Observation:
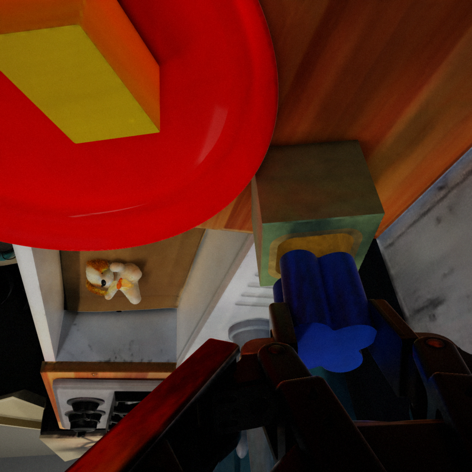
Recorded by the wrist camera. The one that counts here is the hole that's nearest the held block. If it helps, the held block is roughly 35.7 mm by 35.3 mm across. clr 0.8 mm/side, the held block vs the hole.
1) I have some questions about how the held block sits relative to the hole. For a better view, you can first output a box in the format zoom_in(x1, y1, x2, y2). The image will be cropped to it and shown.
zoom_in(230, 190, 440, 400)
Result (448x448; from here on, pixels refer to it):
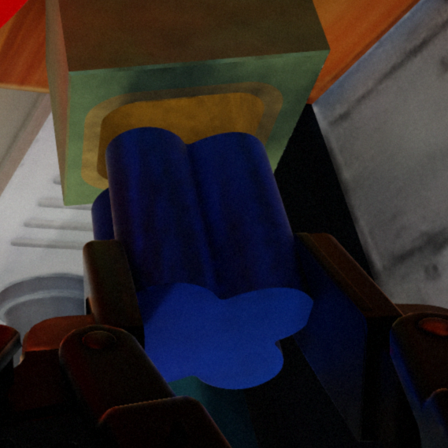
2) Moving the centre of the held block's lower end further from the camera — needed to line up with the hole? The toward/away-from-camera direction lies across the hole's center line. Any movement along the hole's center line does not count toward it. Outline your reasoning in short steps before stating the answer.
Leading end at [175, 185], hole at [176, 141]
Gap along the axis ≈ 12.4 mm
Pushed straight in, it lands at [165, 138]
Its miss has a component of 5.2 px nearer to the camera
Scale that way ≈ 2.12 px/mm
Offset = 5.2 / 2.12 = 2.5 mm
Answer: Yes
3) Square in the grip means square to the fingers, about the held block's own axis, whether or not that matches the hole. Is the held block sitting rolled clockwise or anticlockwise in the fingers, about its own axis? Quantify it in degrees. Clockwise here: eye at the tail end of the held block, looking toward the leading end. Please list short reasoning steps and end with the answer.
Across its leading end, its midline runs from [98, 180] to [252, 189]
Square in the fingers, that would run from [96, 188] to [255, 181]
So it's rolled about 9° clockwise
Answer: 9° clockwise
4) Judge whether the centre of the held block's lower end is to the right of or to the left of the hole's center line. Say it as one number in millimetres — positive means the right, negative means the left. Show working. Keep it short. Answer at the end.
Leading end at [175, 185], hole at [176, 141]
Gap along the axis ≈ 12.4 mm
Pushed straight in, it lands at [165, 138]
Its miss has a component of 10.3 px to the left
Scale that way ≈ 4.34 px/mm
Offset = 10.3 / 4.34 = 2.4 mm
Answer: -2.4
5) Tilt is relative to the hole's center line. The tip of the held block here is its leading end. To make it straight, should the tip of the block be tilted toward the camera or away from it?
The tip should be tilted 14° toward the camera.
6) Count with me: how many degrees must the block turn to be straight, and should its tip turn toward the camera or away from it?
14 degrees, toward the camera.
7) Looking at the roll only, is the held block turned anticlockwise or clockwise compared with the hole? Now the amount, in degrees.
8° clockwise
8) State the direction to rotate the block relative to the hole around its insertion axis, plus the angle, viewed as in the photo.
counterclockwise, 8°
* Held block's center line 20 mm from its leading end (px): [190, 257]
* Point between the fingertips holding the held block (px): [204, 278]
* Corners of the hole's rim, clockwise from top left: [102, 104], [272, 89], [239, 173], [94, 185]
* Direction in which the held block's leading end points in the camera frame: [0.00, -0.67, 0.74]
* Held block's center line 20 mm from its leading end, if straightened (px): [193, 268]
